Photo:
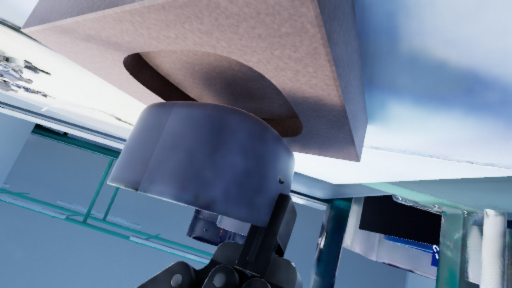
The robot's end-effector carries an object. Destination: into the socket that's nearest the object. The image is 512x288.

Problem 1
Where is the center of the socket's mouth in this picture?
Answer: (218,103)
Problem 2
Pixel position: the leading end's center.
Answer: (224,133)
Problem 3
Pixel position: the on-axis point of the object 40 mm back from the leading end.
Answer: (202,202)
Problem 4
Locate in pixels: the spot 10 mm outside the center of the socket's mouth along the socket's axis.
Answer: (212,121)
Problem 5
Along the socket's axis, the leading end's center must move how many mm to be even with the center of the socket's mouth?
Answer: 10.9 mm
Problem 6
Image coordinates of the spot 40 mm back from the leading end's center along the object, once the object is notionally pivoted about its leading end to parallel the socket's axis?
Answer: (201,202)
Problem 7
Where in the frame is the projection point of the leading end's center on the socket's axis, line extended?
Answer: (211,122)
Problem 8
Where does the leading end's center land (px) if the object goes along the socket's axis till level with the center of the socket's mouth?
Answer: (230,116)
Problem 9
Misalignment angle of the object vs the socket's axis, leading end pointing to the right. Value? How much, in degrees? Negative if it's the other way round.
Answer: -1
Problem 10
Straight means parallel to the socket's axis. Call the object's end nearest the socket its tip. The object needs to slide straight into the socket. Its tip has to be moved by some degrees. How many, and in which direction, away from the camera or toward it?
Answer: 4 degrees, toward the camera.
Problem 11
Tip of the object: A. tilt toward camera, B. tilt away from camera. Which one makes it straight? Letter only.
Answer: A
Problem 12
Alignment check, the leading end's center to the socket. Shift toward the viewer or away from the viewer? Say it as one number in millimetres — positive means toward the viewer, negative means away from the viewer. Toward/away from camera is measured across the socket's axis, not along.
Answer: +13.0
